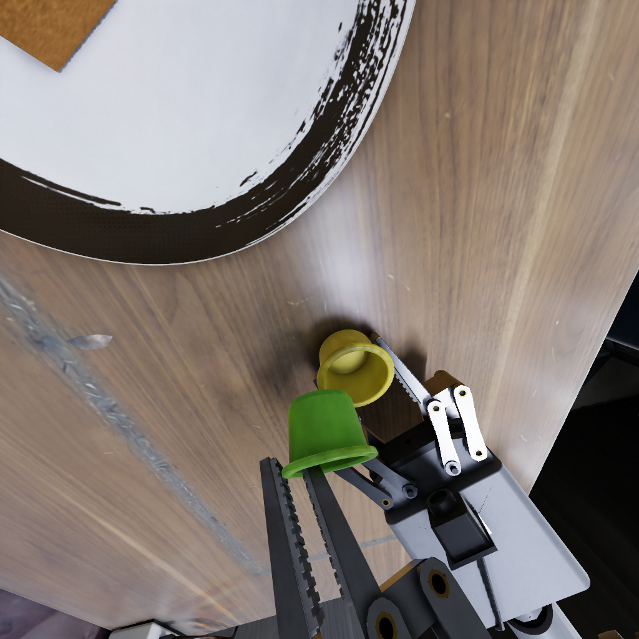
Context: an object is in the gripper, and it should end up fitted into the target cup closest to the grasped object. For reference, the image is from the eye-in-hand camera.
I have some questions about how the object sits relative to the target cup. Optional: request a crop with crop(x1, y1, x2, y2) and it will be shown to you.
crop(210, 250, 470, 510)
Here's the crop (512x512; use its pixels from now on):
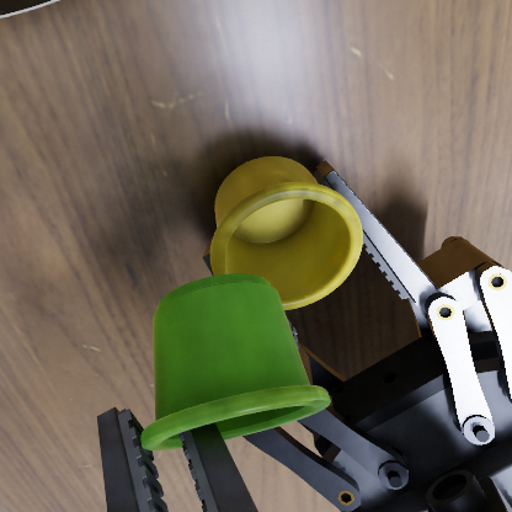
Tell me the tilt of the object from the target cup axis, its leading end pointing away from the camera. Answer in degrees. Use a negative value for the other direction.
-24
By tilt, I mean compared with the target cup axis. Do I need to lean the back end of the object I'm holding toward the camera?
Yes.
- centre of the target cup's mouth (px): [289, 254]
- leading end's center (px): [214, 298]
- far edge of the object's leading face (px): [224, 314]
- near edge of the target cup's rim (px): [276, 202]
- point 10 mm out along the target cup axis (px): [297, 274]
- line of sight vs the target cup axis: 44°
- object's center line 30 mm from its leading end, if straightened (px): [230, 390]
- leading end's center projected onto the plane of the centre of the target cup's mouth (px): [209, 269]
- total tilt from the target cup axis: 24°
